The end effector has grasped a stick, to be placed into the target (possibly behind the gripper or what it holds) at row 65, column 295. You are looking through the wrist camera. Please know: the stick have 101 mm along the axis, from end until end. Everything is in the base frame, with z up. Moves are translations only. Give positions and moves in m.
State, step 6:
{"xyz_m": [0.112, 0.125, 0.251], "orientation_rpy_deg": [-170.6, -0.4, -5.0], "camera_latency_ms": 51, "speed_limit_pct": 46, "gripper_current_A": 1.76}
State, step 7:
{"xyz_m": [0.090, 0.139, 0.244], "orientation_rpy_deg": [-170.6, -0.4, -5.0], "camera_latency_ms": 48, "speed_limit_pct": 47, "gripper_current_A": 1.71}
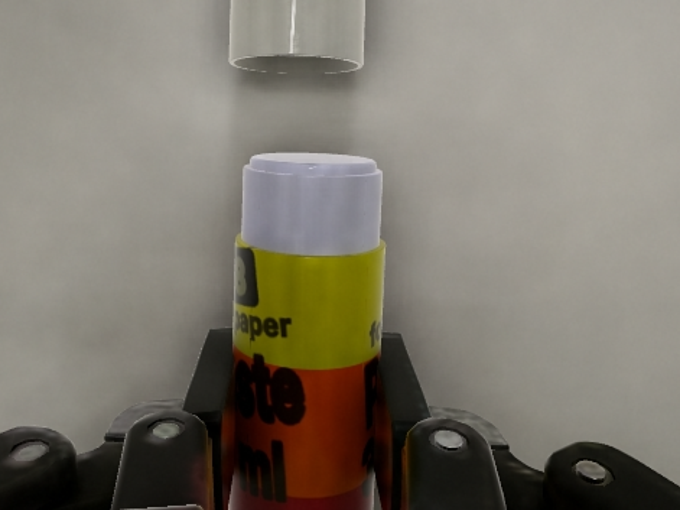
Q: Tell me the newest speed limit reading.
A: 47%
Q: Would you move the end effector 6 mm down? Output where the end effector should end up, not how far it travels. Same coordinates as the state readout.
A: [0.090, 0.139, 0.238]
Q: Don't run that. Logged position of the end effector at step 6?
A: [0.112, 0.125, 0.251]
